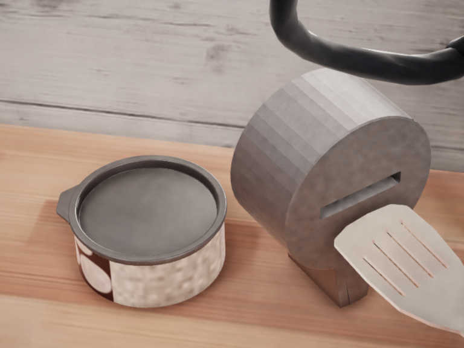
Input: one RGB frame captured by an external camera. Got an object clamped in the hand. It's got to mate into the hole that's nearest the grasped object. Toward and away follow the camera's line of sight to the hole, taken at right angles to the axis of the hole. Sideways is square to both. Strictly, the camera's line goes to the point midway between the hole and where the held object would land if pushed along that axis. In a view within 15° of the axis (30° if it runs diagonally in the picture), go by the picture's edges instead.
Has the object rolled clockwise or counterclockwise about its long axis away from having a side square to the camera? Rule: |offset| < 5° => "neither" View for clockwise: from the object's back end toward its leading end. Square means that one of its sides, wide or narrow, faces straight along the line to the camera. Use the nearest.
clockwise

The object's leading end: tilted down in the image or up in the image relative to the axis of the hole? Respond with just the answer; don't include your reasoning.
up

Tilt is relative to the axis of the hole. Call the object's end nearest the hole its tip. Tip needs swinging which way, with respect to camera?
Away from the camera.

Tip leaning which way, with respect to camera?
Toward the camera.

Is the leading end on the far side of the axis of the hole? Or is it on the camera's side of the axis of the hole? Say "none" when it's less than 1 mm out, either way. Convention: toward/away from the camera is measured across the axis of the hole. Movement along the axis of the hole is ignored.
far side

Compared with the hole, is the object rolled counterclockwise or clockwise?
counterclockwise

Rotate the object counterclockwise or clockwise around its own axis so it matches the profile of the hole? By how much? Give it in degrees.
clockwise, 6.5°

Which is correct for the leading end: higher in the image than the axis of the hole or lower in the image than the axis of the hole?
lower

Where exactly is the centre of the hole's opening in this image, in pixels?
(360, 195)

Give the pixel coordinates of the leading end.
(362, 217)

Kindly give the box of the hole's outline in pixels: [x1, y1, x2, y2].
[319, 170, 401, 220]

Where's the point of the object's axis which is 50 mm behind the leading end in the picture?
(445, 298)

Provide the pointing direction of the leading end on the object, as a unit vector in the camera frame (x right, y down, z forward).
[-0.55, -0.58, 0.60]

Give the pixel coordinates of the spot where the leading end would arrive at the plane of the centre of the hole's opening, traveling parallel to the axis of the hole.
(355, 210)
